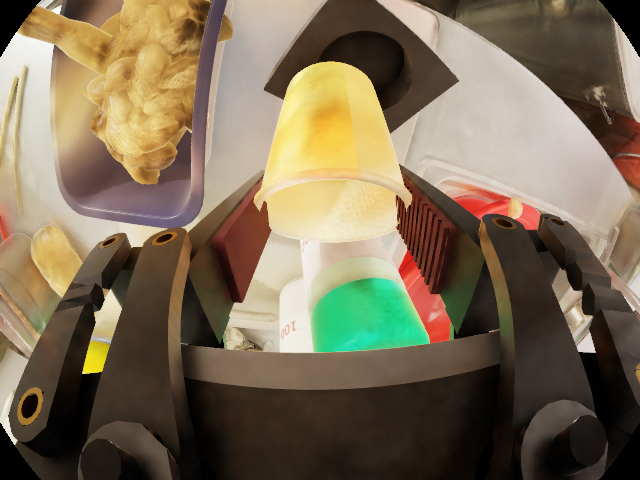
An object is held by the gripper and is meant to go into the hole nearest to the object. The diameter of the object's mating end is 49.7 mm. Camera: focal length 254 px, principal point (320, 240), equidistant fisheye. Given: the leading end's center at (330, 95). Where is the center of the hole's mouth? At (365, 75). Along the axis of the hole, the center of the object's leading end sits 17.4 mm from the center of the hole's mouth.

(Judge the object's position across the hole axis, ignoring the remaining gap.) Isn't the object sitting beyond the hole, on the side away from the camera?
Yes
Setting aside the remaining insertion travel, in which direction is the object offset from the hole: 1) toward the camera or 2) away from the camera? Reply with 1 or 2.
2
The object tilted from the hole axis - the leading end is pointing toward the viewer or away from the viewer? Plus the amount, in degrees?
Toward, 9.1 degrees
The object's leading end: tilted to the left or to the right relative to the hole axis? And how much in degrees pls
Left, 0.8 degrees
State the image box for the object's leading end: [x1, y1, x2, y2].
[287, 60, 373, 124]
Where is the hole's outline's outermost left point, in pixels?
(316, 78)
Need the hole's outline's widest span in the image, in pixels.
97 px
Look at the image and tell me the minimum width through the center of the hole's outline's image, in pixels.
82 px
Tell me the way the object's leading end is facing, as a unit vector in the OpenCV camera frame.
[0.01, -0.95, 0.31]
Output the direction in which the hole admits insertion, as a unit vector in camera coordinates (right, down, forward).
[0.04, -0.89, 0.46]
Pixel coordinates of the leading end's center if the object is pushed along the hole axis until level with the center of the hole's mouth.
(331, 81)
